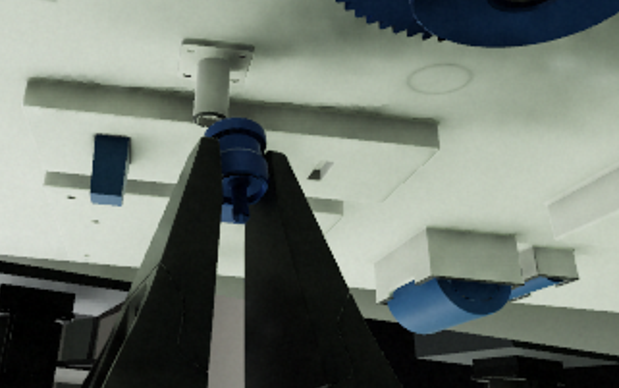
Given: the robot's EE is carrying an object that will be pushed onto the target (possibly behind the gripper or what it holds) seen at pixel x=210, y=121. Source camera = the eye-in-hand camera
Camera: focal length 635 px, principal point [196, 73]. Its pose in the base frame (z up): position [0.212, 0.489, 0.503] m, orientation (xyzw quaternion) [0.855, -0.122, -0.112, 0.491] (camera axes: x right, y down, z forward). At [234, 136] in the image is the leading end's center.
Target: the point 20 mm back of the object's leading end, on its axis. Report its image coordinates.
[240, 209]
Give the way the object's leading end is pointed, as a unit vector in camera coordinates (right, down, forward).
[-0.02, -0.70, 0.71]
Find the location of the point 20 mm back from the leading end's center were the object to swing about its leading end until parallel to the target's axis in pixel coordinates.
[230, 219]
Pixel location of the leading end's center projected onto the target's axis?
[209, 135]
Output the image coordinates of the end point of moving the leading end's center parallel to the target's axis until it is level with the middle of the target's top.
[235, 123]
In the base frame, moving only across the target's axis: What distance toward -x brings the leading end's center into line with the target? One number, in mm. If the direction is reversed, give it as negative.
5.7
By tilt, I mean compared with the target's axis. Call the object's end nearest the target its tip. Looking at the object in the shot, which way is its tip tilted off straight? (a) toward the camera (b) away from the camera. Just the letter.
b
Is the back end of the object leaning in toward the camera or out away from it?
toward
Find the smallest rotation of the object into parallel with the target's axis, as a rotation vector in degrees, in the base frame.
[13, -10, 0]
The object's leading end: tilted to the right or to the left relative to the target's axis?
Left
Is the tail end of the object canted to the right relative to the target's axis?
Yes
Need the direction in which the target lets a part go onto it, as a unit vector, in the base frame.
[0.00, 0.00, -1.00]
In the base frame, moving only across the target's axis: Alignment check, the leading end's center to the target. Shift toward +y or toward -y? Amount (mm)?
+y, 1.8 mm
